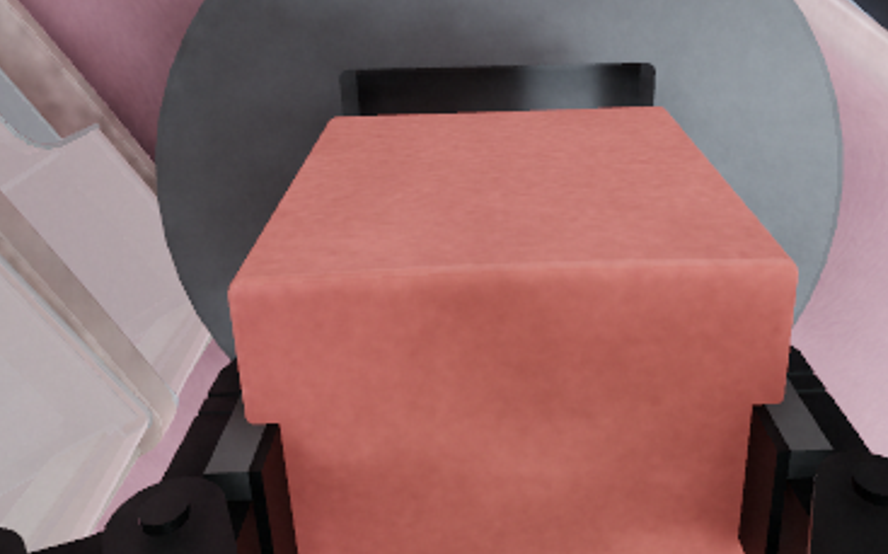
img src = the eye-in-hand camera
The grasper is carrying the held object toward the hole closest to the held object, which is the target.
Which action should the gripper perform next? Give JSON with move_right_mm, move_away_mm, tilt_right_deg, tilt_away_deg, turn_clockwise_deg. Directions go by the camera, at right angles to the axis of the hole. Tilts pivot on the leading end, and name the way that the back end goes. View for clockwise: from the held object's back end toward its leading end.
{"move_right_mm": -0.4, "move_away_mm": 0.2, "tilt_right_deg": -2, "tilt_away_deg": 1, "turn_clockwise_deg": 0}
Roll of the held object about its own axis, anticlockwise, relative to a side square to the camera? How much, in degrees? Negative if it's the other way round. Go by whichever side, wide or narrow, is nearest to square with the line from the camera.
-2
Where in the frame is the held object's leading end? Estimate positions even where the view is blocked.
(502, 263)
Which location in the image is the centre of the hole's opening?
(500, 213)
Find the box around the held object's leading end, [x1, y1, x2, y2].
[327, 104, 666, 404]
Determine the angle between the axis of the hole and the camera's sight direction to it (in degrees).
25 degrees
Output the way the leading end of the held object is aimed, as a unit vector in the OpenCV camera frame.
[-0.04, -0.34, 0.94]
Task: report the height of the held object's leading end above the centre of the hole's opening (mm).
27 mm
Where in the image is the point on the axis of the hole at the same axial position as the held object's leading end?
(500, 264)
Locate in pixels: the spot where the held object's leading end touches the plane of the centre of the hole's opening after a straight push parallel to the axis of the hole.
(501, 212)
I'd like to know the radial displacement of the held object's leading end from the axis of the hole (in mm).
0 mm
